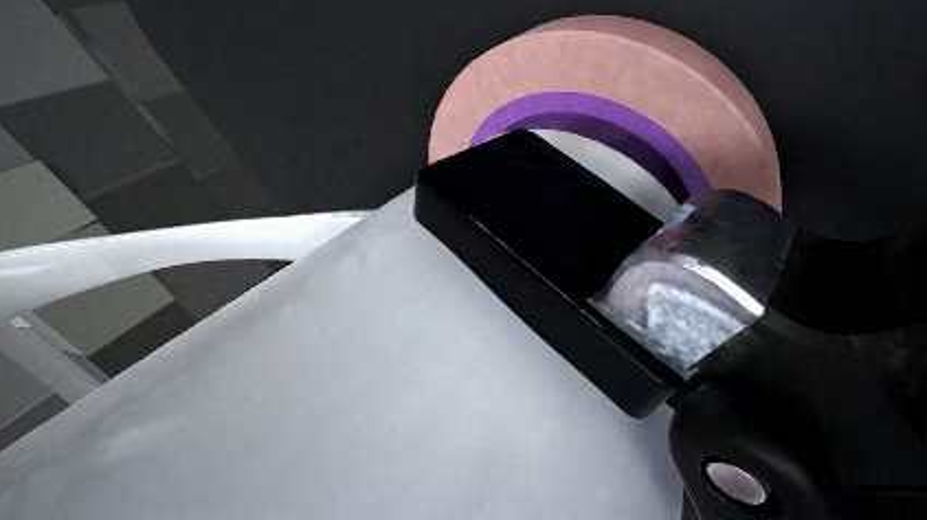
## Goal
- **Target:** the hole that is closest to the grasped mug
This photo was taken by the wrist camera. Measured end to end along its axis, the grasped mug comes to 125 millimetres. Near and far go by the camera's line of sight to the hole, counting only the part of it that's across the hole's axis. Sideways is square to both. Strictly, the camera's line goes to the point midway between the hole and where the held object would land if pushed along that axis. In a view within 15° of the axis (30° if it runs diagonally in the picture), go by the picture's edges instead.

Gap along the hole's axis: 22.0 mm
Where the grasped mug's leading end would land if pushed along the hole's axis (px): (589, 202)
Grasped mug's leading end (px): (564, 245)
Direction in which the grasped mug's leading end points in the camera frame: [0.42, -0.53, 0.73]
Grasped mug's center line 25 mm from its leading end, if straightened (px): (523, 312)
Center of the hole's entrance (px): (576, 219)
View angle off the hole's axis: 40.9°
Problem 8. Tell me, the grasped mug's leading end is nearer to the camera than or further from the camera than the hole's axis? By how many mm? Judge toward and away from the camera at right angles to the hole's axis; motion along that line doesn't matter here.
8.8 mm nearer
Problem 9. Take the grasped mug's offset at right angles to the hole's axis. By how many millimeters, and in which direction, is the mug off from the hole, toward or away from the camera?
8.8 mm toward the camera
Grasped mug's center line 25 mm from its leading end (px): (522, 311)
